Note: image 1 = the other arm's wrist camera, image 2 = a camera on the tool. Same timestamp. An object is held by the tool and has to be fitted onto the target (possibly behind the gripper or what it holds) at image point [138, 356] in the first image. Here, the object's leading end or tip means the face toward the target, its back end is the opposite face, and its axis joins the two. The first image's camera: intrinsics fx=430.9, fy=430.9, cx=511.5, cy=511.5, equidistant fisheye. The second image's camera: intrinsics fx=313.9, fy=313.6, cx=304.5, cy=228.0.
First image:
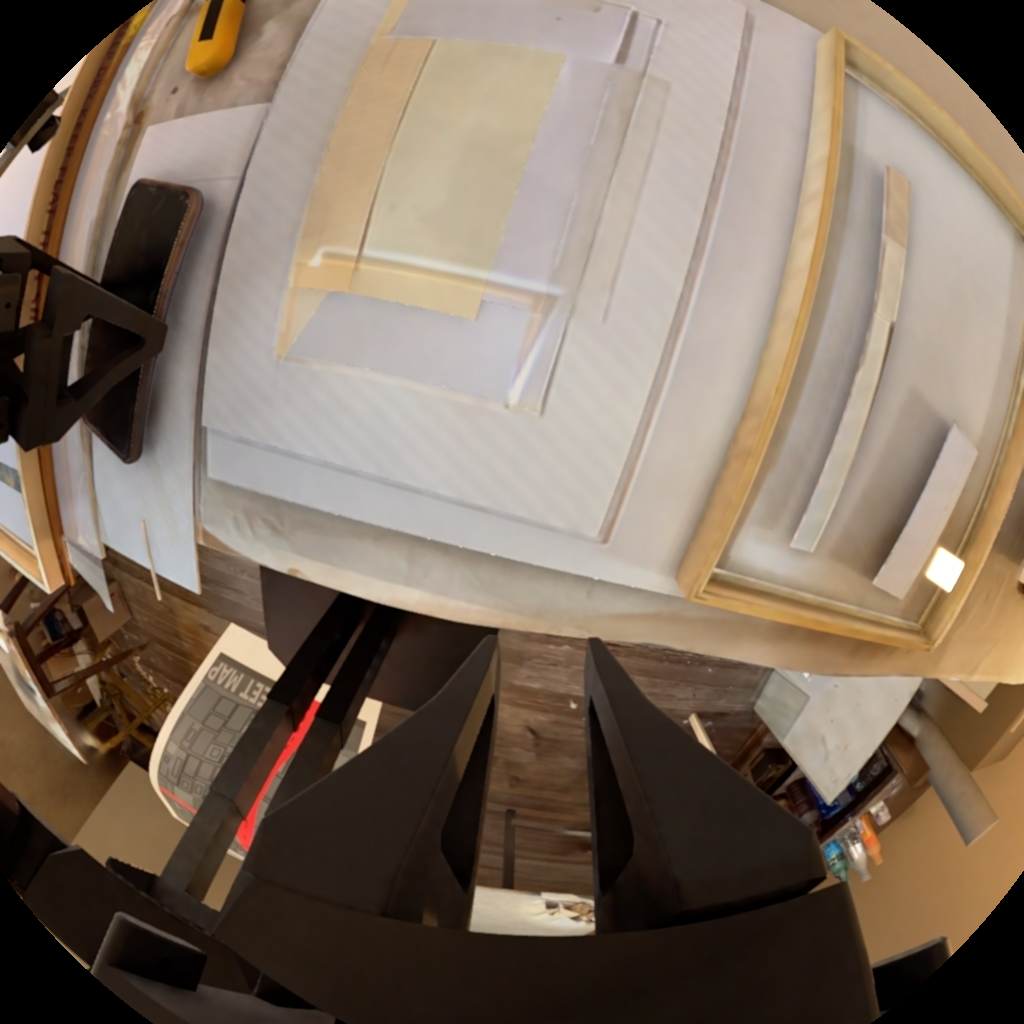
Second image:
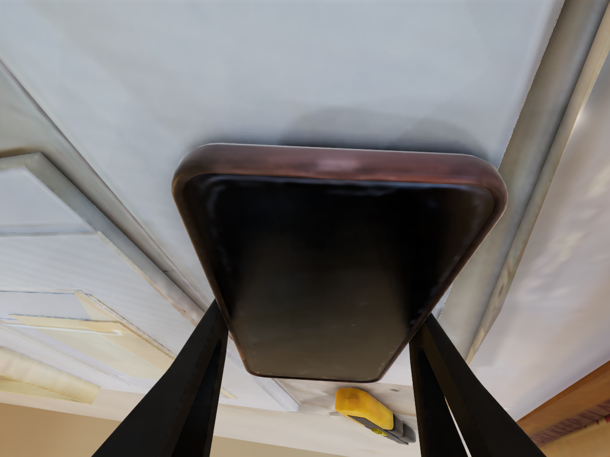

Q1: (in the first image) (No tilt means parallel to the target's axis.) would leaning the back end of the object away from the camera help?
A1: no
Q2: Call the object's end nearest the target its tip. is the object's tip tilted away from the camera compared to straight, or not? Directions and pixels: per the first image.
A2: no
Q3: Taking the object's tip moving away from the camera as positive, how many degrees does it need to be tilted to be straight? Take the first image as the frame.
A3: 5°
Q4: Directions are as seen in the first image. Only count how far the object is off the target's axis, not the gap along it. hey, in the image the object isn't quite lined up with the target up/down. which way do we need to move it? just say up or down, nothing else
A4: down
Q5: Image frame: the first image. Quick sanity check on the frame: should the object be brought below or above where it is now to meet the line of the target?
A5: Below
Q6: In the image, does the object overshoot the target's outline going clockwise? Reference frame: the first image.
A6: Yes.
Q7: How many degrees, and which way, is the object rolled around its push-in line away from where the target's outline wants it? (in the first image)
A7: 11° clockwise.
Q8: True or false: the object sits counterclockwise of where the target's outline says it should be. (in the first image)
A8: False.
